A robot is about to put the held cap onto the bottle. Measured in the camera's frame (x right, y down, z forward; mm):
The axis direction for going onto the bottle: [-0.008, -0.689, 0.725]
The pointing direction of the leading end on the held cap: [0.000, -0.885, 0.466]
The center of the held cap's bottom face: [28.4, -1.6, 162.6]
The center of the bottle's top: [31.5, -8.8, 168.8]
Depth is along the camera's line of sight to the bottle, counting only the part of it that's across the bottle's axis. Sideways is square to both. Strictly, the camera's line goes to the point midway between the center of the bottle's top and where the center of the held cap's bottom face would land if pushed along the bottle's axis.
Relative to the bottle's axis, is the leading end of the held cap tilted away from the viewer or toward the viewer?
Toward
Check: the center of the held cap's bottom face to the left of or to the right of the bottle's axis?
Left
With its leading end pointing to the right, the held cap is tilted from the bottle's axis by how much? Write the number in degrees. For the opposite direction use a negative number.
+5
